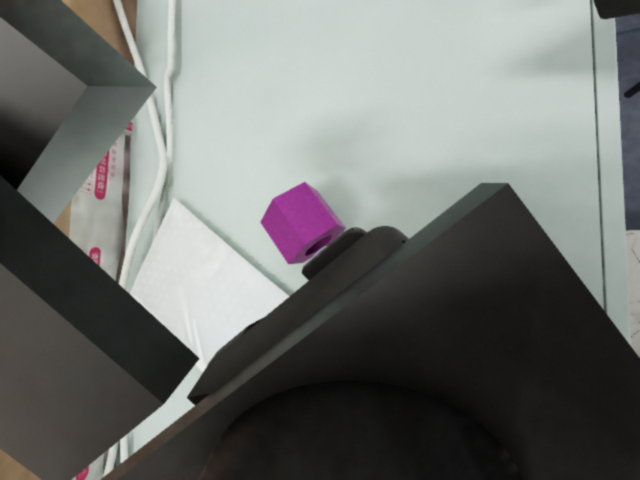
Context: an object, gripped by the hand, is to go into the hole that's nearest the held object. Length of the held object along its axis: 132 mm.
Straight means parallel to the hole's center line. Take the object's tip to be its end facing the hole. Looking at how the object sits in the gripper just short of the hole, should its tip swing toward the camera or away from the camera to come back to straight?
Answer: Its tip should swing 7° toward the camera.
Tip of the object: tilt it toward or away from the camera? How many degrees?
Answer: Toward, 7°
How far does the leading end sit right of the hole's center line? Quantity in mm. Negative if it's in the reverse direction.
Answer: -0.3
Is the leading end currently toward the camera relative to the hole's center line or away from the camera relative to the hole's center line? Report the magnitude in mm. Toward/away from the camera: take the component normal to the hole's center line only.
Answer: Hard to tell from this view: somewhere between 6.0 mm toward and 7.0 mm away. I'd look again from closer, or from another side.
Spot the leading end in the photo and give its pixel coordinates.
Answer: x=321, y=250
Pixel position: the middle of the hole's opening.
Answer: x=318, y=245
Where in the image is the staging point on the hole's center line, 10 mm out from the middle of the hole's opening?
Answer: x=327, y=258
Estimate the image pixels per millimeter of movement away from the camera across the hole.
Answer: 0.4
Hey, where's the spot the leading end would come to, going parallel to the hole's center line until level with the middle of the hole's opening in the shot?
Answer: x=318, y=246
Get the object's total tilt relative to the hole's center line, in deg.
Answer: 7
